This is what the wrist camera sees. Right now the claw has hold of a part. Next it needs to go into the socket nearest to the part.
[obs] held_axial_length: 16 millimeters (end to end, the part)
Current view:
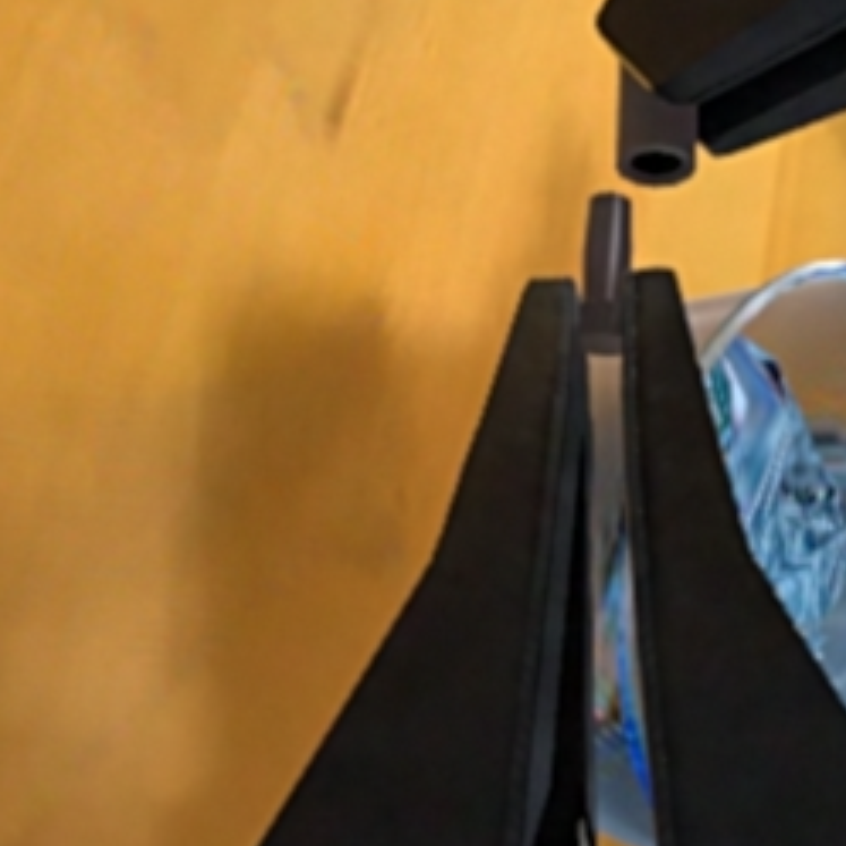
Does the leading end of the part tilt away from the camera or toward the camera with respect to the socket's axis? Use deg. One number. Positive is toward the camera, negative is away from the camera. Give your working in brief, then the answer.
If it were straight, the part would be seen about 59° from end-on
It's seen about 63° from end-on
Its rear end leans 63 - 59 = 4° away from the camera, so its leading end points toward the camera
Answer: 4
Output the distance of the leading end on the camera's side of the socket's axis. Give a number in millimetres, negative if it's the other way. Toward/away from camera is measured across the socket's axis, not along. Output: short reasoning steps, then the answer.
Leading end at (610, 201), socket at (656, 166)
Gap along the axis ≈ 3.2 mm
Pushed straight in, it lands at (611, 175)
Its miss has a component of 10.7 px away from the camera
Scale that way ≈ 5.13 px/mm
Offset = 10.7 / 5.13 = 2.1 mm
Answer: -2.1
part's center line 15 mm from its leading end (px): (603, 336)
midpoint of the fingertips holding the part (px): (603, 298)
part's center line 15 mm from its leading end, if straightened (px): (603, 332)
